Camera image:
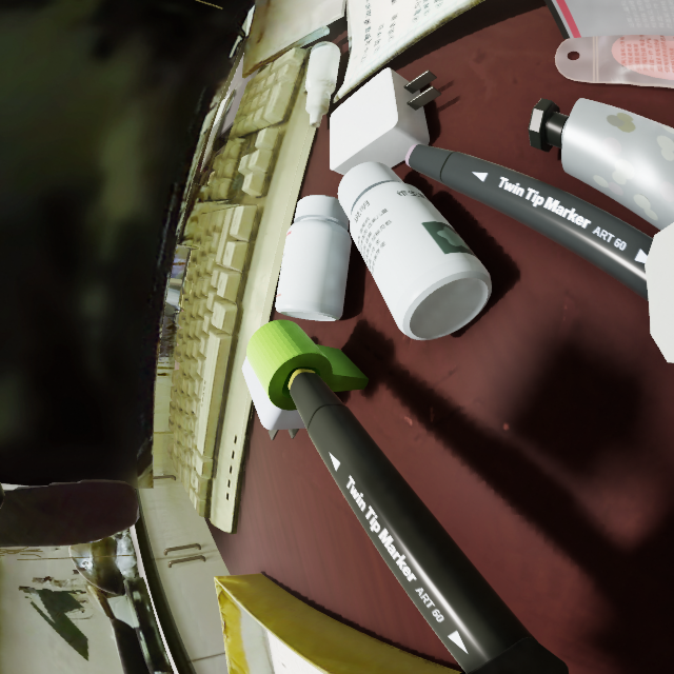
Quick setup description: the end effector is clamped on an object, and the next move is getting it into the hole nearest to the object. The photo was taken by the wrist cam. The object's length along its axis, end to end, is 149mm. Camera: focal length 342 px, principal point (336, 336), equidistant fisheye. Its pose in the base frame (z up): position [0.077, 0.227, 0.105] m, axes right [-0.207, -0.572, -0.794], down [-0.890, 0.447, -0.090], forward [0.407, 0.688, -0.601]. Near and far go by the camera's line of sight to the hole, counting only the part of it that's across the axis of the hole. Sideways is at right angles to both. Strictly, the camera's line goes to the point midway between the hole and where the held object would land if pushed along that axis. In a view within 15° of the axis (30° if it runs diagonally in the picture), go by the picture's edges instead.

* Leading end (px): (301, 380)
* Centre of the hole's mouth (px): (301, 383)
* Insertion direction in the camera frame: [-0.49, -0.49, 0.72]
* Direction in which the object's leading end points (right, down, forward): [-0.43, -0.46, 0.77]
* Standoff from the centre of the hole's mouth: 1.2 mm
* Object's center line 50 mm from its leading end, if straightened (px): (372, 473)
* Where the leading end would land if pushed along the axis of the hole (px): (300, 378)
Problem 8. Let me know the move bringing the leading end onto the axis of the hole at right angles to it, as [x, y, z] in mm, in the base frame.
[-1.3, 1.9, -1.3]
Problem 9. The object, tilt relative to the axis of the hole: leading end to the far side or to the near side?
Far side
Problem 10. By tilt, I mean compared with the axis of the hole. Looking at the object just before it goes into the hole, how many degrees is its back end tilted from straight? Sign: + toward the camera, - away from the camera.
+4°
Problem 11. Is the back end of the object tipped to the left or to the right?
left
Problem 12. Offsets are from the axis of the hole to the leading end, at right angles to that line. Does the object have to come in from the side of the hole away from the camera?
No
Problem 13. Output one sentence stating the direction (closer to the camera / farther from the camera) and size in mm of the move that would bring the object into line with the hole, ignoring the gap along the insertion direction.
Move it 2.5 mm farther from the camera.
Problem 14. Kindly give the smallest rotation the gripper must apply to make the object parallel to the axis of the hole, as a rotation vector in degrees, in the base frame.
[3, -4, -1]
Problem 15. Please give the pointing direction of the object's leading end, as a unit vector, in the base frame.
[0.81, 0.58, -0.08]
